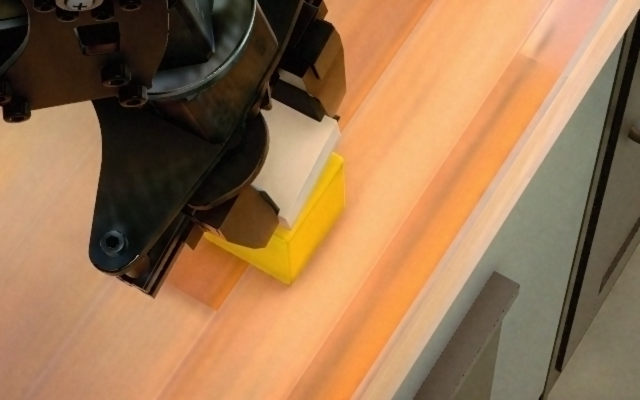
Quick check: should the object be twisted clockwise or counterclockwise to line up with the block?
clockwise

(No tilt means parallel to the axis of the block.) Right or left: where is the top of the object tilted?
left

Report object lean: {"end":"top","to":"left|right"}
{"end":"top","to":"left"}

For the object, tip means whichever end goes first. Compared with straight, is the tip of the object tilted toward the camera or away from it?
The tip is tilted 13° away from the camera.
